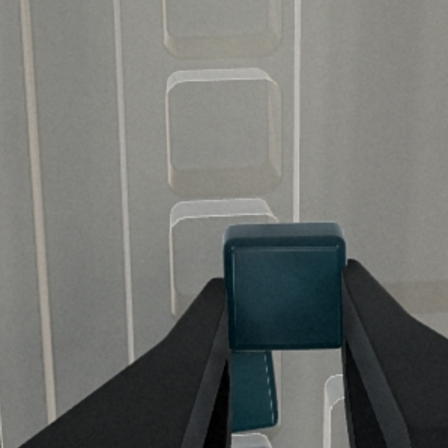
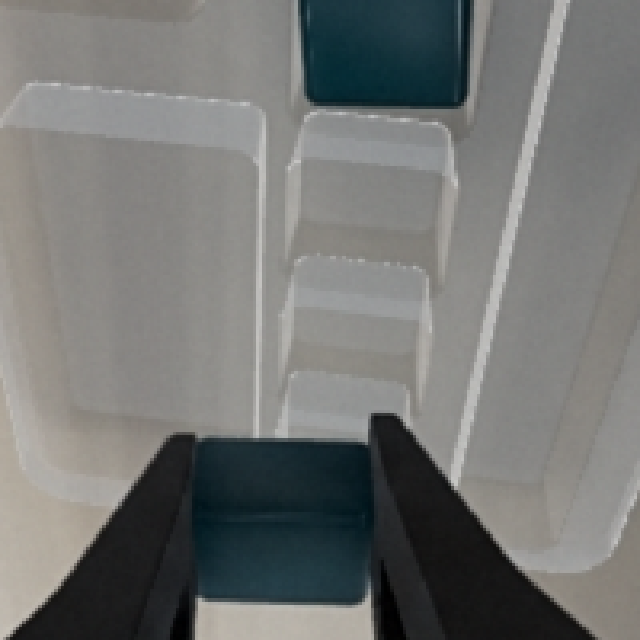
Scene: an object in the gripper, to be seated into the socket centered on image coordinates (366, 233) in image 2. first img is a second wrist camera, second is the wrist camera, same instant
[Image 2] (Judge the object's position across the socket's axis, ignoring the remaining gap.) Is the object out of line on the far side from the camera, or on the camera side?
On the far side from the camera, 12 mm.
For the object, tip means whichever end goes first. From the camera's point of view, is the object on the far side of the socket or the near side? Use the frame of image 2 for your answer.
The far side
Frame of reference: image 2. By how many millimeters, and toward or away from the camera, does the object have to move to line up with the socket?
12 mm toward the camera.
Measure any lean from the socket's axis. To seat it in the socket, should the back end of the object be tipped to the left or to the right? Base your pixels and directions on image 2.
left
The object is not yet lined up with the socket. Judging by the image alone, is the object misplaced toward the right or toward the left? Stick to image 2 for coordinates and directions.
Toward the left
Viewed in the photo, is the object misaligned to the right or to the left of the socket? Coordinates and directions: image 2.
Left
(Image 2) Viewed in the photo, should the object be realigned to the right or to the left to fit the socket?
Right
